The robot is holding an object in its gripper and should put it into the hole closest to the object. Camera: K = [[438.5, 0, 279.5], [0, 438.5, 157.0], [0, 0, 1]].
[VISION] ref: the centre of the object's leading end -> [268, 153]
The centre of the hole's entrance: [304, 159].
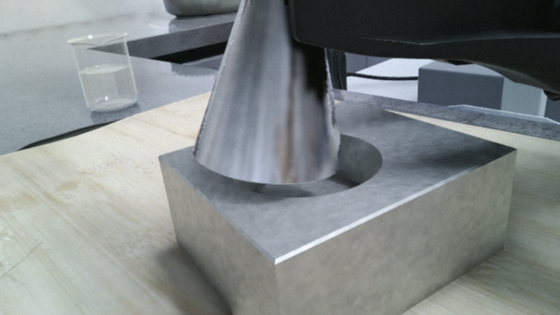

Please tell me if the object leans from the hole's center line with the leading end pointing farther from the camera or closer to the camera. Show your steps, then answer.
If it were straight, the object would be seen about 67° from end-on
It's seen about 70° from end-on
Its rear end leans 70 - 67 = 3° farther from the camera, so its leading end points closer to the camera
Final answer: Closer
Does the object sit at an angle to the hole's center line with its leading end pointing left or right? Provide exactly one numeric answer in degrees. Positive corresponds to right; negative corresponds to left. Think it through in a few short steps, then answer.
Leading end at [268, 153]
30 mm back along its center line: [277, 42]
If it were straight, that would be at [257, 43]
The difference has a component of 20.3 px right
At about 3.98 px/mm, that's 20.3 / 3.98 = 5.1 mm
Its rear end leans asin(5.1 / 30) = 10° that way, so its leading end points left
Final answer: -10
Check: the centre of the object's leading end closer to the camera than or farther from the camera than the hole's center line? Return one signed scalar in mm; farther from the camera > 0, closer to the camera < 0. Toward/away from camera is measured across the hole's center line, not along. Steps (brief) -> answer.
Leading end at [268, 153], hole at [304, 159]
Gap along the axis ≈ 3.9 mm
Pushed straight in, it lands at [270, 166]
Its miss has a component of 2.9 px closer to the camera
Scale that way ≈ 1.47 px/mm
Offset = 2.9 / 1.47 = 2.0 mm
Final answer: -2.0
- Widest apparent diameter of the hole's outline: 154 px
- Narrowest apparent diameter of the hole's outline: 64 px
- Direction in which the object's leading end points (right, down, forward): [-0.08, 0.93, 0.35]
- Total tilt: 10°
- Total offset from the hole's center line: 10.0 mm
